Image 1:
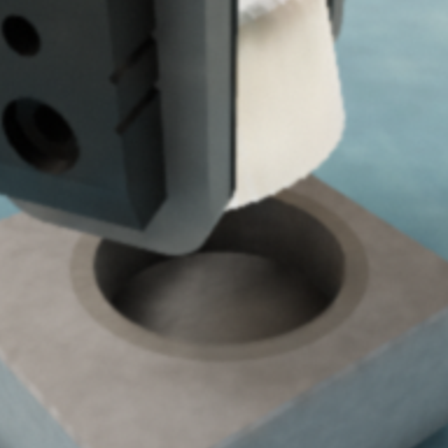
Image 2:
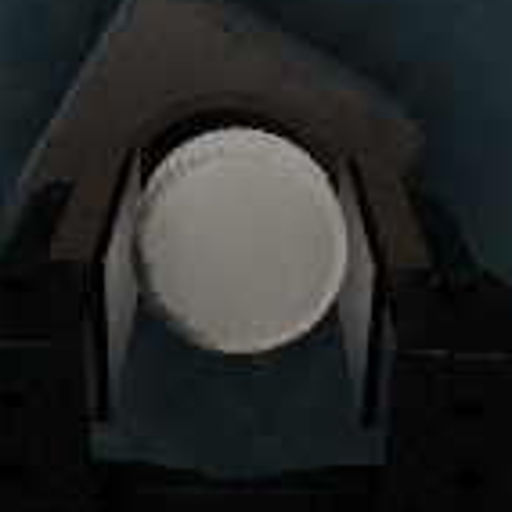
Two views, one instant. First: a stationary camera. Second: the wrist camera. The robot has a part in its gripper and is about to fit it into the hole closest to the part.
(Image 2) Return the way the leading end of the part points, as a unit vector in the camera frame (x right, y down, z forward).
[-0.04, 0.03, 1.00]
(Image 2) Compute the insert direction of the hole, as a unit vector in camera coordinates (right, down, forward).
[-0.07, -0.19, 0.98]
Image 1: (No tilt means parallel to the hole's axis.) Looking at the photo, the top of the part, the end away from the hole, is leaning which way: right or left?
left
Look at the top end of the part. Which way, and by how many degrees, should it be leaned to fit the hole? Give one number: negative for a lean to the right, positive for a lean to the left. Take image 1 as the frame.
-13°
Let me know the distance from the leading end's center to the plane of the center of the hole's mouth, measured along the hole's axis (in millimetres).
14.5
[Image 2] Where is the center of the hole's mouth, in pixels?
[227, 199]
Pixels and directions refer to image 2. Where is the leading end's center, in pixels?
[238, 227]
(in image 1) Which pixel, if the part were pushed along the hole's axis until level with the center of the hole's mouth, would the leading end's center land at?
[213, 250]
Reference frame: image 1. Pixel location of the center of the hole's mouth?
[220, 259]
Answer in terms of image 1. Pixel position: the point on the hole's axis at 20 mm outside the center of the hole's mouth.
[220, 106]
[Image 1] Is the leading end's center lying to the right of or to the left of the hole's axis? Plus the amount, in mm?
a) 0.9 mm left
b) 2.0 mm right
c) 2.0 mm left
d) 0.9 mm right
a
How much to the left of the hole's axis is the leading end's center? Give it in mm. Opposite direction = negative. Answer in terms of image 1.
+0.9
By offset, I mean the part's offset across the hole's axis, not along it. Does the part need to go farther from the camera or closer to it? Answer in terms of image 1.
Closer to the camera, by 1.8 mm.
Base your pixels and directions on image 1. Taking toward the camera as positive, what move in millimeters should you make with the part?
1.8 mm
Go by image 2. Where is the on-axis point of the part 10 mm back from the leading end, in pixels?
[238, 241]
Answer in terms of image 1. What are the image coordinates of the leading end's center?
[212, 144]
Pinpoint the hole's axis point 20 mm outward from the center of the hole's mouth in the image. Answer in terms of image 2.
[230, 253]
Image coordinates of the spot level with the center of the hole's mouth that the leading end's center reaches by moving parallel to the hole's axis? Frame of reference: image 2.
[235, 190]
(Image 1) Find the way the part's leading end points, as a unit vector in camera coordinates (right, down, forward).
[0.19, 0.70, 0.68]
